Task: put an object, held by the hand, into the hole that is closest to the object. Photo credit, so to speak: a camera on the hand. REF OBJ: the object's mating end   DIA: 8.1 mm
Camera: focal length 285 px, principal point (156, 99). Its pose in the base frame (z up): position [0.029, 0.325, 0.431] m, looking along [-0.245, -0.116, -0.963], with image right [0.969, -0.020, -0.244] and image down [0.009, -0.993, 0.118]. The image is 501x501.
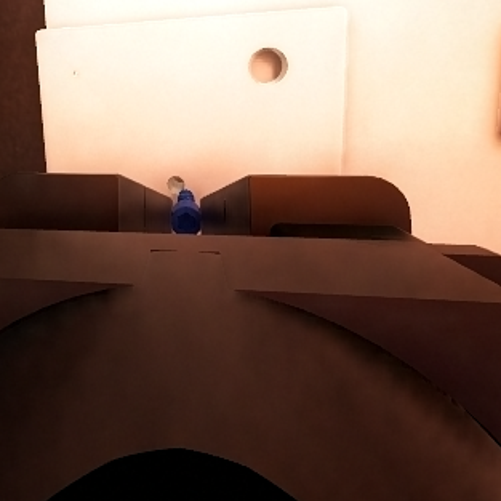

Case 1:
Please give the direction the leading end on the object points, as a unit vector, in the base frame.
[-0.15, -0.12, -0.98]
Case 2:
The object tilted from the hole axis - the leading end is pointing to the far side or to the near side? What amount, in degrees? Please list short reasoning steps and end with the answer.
Leading end at (186, 197)
20 mm back along its center line: (186, 213)
If it were straight, that would be at (179, 218)
The difference has a component of 6.9 px to the near side
At about 2.14 px/mm, that's 6.9 / 2.14 = 3.2 mm
Its tail end leans asin(3.2 / 20) = 9° that way, so its leading end points to the far side
Answer: far side, 9°
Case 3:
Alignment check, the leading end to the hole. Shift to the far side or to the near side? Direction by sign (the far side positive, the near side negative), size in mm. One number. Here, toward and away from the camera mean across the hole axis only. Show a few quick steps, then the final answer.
Leading end at (186, 197), hole at (175, 184)
Gap along the axis ≈ 3.7 mm
Pushed straight in, it lands at (187, 194)
Its miss has a component of 4.0 px to the far side
Scale that way ≈ 1.82 px/mm
Offset = 4.0 / 1.82 = 2.2 mm
Answer: -2.2
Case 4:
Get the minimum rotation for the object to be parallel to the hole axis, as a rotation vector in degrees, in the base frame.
[7, -9, 0]
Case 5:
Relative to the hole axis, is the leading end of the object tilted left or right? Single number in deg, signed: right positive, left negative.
-6
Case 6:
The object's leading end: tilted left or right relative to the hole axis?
left
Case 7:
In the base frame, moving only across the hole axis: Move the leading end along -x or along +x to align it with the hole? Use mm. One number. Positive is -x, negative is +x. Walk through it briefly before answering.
Move right ≈ -7.0 mm, along [0.94, -0.34, 0.00]
Move to the far side ≈ -2.2 mm, along [-0.34, -0.94, 0.00]
x: -7.0 × 0.94 + -2.2 × -0.34 = -5.8 mm
Answer: 5.8
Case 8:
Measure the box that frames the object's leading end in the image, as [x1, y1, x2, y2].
[177, 189, 194, 205]
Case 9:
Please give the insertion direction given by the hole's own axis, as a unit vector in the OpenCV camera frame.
[0.24, -0.12, 0.96]
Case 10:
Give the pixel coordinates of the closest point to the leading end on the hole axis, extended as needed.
(174, 187)
